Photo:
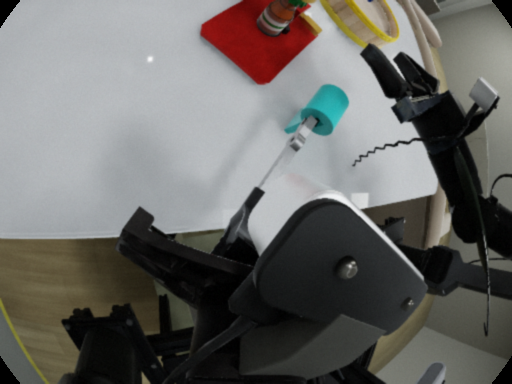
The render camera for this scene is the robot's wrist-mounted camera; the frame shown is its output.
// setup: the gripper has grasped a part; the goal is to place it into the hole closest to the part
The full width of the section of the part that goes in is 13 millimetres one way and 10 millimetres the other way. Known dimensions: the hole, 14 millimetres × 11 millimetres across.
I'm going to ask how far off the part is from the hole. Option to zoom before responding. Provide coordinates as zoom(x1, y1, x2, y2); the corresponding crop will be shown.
zoom(260, 80, 360, 180)
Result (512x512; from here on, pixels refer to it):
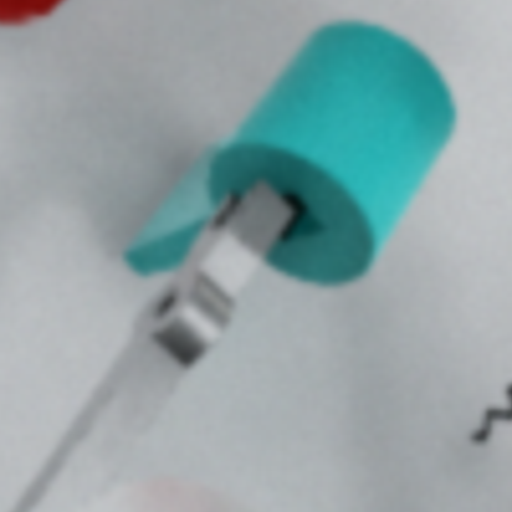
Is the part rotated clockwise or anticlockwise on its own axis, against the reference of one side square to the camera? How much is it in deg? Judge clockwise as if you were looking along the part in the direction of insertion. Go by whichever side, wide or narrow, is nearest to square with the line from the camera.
Can't tell exactly from this view: somewhere between 49.0° clockwise and 15.0° clockwise. I'd look again from closer, or from another side.
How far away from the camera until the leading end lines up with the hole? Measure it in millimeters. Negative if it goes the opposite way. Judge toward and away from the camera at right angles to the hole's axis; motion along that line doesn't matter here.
+2
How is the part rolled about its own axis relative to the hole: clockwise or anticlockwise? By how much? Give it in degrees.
Unclear from this view: somewhere between 10.0° clockwise and 24.0° anticlockwise. I'd look again from closer, or from another side.
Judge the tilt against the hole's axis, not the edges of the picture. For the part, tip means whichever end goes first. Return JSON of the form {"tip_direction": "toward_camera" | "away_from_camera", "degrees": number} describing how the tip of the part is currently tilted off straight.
{"tip_direction": "toward_camera", "degrees": 6.0}
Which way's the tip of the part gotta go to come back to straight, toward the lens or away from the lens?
Away
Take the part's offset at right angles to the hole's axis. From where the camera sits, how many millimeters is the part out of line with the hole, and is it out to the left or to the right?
6 mm, to the left
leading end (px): x=262, y=201
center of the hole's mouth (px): x=288, y=217
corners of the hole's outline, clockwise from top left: x=251, y=205, x=293, y=191, x=326, y=230, x=283, y=242
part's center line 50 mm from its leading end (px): x=136, y=386
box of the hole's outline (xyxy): [251, 191, 326, 242]
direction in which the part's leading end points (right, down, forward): [0.57, -0.82, 0.10]
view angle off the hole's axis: 53.4°
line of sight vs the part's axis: 59.5°
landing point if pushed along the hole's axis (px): x=266, y=194
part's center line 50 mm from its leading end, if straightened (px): x=136, y=373
